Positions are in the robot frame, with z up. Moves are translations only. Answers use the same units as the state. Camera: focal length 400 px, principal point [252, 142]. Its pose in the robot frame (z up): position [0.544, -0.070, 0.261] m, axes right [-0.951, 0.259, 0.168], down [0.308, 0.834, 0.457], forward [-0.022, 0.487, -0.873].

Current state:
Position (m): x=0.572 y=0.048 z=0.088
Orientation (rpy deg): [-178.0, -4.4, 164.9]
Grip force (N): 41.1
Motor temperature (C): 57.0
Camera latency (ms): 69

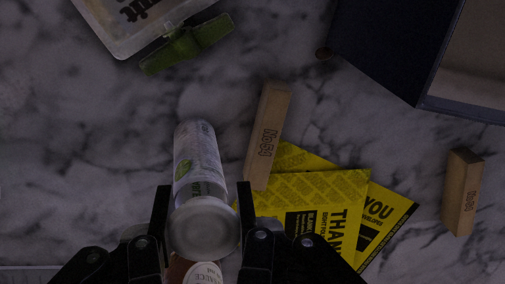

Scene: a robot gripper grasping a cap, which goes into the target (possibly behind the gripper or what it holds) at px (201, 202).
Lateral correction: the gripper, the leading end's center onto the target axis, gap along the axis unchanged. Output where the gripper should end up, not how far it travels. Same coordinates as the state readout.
x=0.575 y=0.054 z=0.088
